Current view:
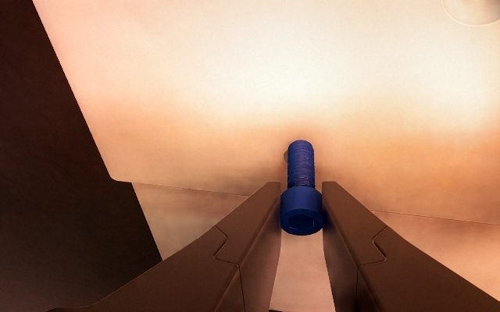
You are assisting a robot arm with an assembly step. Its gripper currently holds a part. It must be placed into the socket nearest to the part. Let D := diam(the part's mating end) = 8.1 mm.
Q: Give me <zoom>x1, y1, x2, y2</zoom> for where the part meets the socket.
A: <zoom>230, 90, 360, 220</zoom>
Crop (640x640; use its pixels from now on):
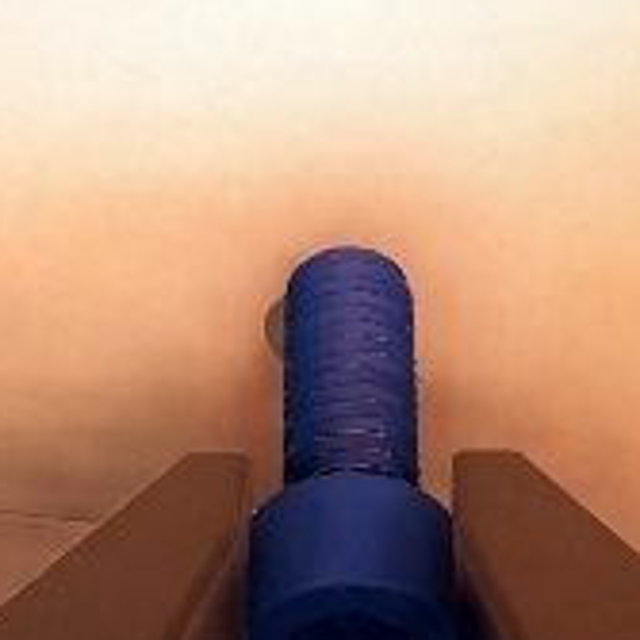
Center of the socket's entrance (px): (331, 337)
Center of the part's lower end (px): (349, 292)
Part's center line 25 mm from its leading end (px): (352, 603)
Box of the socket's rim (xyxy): [266, 288, 397, 385]
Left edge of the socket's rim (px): (265, 322)
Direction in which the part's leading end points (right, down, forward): [0.07, -0.71, 0.70]
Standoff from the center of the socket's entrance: 0.3 cm
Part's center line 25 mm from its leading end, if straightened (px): (278, 595)
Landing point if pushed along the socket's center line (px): (355, 263)
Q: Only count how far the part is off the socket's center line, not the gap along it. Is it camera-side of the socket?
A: Yes.
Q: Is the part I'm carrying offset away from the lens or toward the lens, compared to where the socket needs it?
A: It's offset toward the lens.
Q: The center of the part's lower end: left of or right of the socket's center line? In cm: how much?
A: 0.0 cm
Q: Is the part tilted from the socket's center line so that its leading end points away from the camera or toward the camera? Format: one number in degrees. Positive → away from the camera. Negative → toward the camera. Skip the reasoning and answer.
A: 1
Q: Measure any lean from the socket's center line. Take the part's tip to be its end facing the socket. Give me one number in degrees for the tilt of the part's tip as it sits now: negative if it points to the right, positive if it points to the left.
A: +10°
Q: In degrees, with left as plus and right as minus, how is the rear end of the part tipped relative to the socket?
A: -10°
